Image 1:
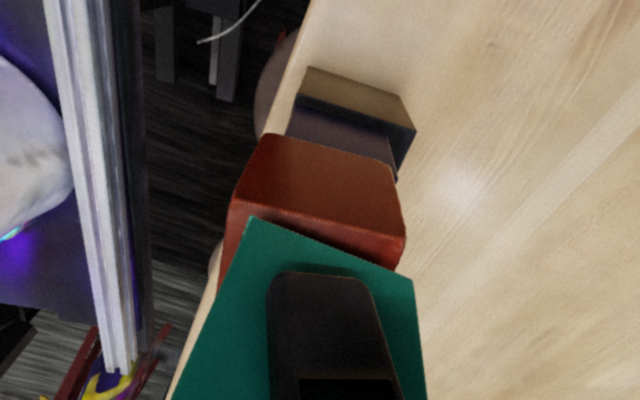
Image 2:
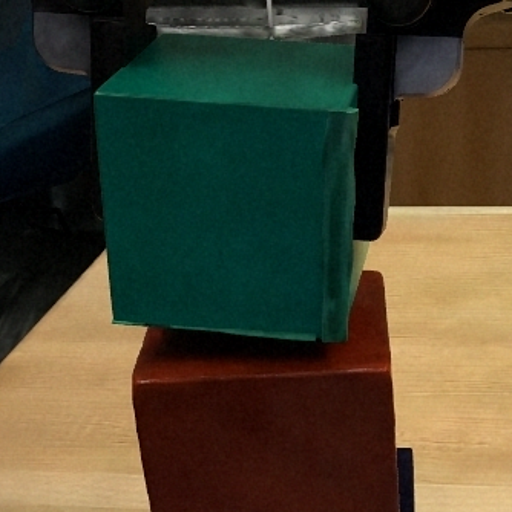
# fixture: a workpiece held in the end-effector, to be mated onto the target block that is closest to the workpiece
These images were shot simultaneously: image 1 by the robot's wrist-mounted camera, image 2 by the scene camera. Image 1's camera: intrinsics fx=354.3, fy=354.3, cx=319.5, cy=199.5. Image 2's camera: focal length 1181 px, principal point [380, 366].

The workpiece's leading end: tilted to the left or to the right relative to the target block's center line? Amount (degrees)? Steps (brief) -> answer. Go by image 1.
Leading end at [301, 297]
10 mm back along its center line: [295, 328]
If it were straight, that would be at [298, 327]
The difference has a component of 2.6 px to the left
At about 3.85 px/mm, that's 2.6 / 3.85 = 0.7 mm
Its back end leans asin(0.7 / 10) = 4° that way, so its leading end points to the right
Answer: right, 4°
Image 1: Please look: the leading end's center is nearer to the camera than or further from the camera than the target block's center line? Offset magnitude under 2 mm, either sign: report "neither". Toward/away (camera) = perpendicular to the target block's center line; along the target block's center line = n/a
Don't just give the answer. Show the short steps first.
Image 1: leading end at [301, 297], target block at [301, 283]
Image 2: leading end at [251, 284], target block at [266, 318]
Let g be the gap along the axis, d the offset away from image 1's camera, and s the offset to the right in image 1
s ≈ 0.7 mm
In image 1 it looks 3.8 mm out along the axis: 0.72 g + 0.69 d = 3.8
In image 2 it looks -2.5 mm across the axis (right is positive): 1.0 d - 0.04 s = -2.5
Solving: g = 7.6 mm, d = -2.5 mm
Answer: nearer
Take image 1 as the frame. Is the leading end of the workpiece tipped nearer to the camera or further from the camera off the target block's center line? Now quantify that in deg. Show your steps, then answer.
If it were straight, the workpiece would be seen about 48° from end-on
It's seen about 52° from end-on
Its back end leans 52 - 48 = 4° further from the camera, so its leading end points nearer to the camera
Answer: nearer, 4°
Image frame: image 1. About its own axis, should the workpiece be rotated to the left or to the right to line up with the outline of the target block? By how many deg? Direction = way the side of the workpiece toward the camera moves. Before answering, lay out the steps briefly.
Across its leading end, its midline runs from [225, 269] to [373, 324]
Matched to the target block, that would run from [223, 276] to [378, 318]
So it's rolled about 8° to the right
Answer: left, 8°
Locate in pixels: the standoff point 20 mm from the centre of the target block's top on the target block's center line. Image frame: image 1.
[293, 341]
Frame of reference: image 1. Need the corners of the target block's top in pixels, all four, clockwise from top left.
[228, 196], [411, 241], [355, 348], [210, 318]
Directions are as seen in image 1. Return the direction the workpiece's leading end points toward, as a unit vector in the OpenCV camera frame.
[0.13, -0.58, 0.81]
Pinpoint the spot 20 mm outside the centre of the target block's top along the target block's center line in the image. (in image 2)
[258, 227]
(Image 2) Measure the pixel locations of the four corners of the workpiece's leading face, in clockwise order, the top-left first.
[171, 233], [372, 247], [345, 345], [109, 327]
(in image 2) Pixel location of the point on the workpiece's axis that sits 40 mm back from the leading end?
[246, 93]
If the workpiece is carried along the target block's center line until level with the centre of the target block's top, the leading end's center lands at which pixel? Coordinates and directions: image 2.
[254, 318]
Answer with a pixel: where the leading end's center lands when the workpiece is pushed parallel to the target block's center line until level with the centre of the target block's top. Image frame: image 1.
[304, 278]
